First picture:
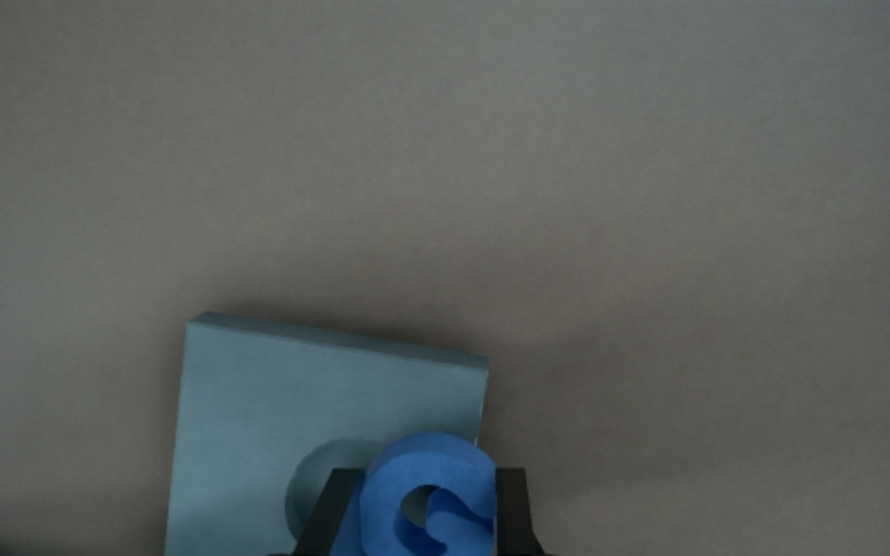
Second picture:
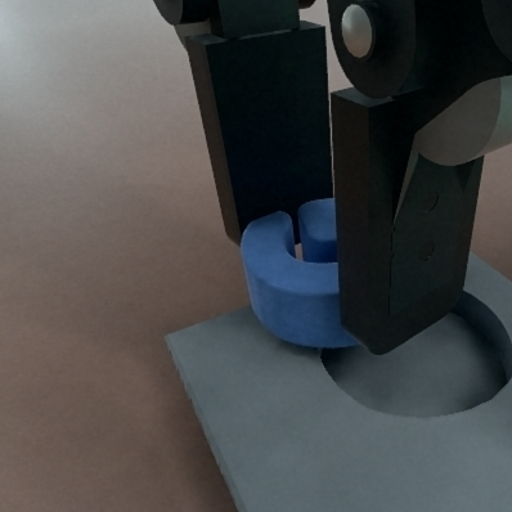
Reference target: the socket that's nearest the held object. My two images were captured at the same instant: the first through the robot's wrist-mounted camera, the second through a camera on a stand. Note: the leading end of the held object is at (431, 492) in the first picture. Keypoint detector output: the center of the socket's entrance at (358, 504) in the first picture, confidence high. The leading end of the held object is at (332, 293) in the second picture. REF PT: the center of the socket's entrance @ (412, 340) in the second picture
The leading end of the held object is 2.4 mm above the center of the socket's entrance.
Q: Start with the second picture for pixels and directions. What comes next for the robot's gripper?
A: Shift the held object 0.0149 m to the right and 0.0107 m nearer to the camera. Then slide it straight in.
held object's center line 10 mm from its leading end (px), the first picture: (428, 513)
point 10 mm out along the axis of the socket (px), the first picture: (350, 525)
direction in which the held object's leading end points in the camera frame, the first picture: [0.05, -0.17, 0.98]
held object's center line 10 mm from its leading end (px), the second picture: (329, 249)
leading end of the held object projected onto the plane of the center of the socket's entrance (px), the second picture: (332, 302)
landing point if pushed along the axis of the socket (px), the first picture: (432, 488)
